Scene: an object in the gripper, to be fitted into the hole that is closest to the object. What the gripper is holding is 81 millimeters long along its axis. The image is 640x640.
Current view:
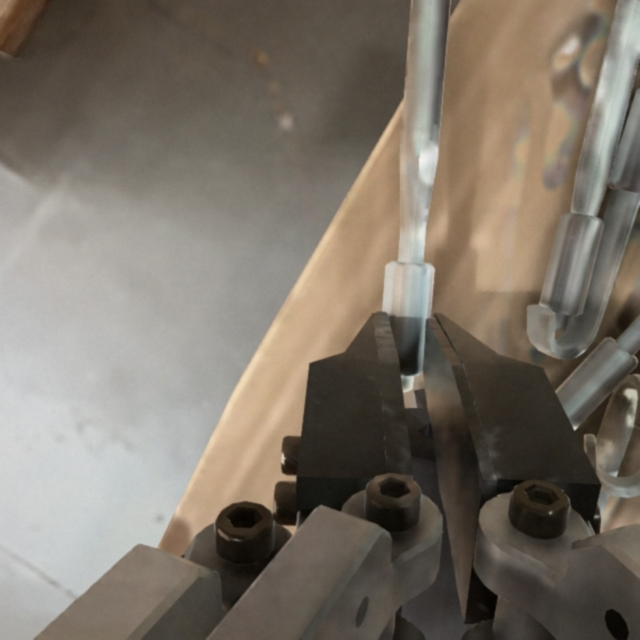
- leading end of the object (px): (400, 390)
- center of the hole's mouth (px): (450, 433)
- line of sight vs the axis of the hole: 72 deg
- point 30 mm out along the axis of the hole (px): (469, 265)
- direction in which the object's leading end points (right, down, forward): [-0.06, 0.99, 0.15]
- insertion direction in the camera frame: [-0.08, 0.98, 0.18]
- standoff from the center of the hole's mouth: 5.8 mm
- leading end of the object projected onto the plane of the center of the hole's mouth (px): (397, 420)
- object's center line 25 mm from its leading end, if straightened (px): (413, 254)

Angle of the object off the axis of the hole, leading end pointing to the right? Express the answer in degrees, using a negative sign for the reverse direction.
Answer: 1

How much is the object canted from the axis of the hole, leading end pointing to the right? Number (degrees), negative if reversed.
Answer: 1

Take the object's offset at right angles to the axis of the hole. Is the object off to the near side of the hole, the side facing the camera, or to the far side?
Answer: far

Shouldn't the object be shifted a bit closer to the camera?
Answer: Yes

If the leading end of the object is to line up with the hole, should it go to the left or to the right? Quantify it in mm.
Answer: 9.6 mm right
